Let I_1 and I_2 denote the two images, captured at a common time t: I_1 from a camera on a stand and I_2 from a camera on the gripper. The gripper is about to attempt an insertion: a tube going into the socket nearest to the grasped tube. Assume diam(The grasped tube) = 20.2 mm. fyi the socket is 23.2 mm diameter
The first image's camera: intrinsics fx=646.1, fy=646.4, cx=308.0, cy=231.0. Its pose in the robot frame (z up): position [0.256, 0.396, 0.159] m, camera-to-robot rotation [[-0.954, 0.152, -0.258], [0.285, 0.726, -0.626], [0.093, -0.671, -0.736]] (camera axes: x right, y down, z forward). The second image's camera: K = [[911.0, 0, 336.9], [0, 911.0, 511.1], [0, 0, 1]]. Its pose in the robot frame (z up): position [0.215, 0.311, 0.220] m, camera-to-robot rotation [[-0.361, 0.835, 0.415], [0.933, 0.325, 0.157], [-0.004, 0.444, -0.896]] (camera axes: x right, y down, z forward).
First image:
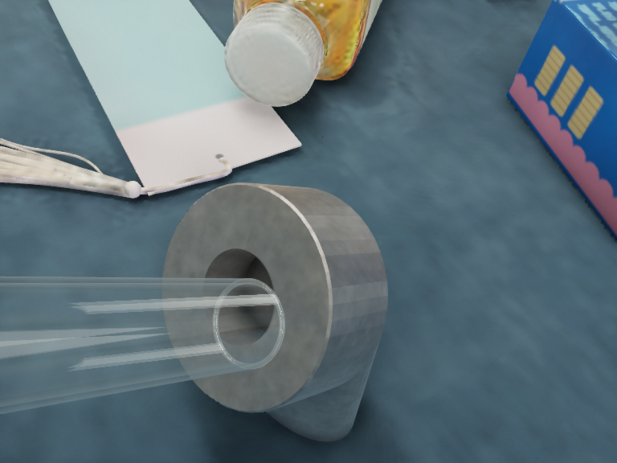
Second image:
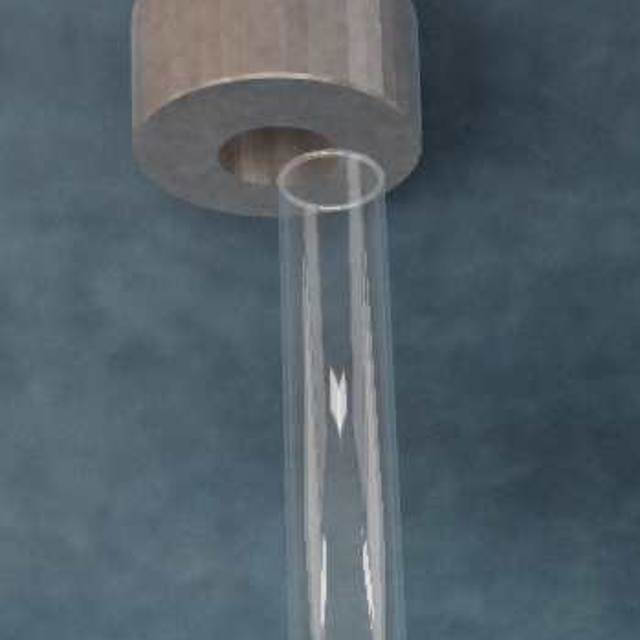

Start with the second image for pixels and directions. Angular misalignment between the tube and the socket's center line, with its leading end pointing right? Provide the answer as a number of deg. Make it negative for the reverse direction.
0
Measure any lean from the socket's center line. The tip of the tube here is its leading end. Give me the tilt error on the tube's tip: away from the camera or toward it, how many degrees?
Away from the camera, 6°
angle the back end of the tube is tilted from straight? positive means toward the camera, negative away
+6°
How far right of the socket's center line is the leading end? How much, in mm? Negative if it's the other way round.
9.8
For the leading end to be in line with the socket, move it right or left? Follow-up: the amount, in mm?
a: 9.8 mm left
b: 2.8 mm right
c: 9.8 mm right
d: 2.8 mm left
a
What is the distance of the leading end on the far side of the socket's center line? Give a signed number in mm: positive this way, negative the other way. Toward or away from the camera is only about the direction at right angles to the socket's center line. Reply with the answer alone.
-1.9
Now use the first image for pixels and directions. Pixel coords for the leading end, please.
[249, 323]
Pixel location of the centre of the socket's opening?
[236, 297]
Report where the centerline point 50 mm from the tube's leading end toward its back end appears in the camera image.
[54, 339]
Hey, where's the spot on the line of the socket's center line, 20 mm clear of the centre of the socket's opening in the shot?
[172, 305]
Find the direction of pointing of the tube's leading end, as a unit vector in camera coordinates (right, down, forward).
[0.55, 0.07, 0.84]
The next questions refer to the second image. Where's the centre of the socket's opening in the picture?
[279, 158]
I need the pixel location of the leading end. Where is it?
[331, 178]
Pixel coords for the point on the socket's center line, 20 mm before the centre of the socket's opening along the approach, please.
[281, 259]
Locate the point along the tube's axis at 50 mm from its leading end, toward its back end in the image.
[340, 434]
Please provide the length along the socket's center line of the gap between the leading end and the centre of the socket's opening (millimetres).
5.2 mm
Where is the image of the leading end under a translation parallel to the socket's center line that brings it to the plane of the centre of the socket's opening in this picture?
[330, 152]
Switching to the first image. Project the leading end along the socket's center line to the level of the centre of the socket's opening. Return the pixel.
[264, 320]
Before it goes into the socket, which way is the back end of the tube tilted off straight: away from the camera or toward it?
The back end is tilted 4° toward the camera.
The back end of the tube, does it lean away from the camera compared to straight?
No
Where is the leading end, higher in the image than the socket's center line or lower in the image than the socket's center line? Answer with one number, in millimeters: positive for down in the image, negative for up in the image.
6.3
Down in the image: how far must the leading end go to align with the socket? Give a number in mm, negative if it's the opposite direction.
-6.3
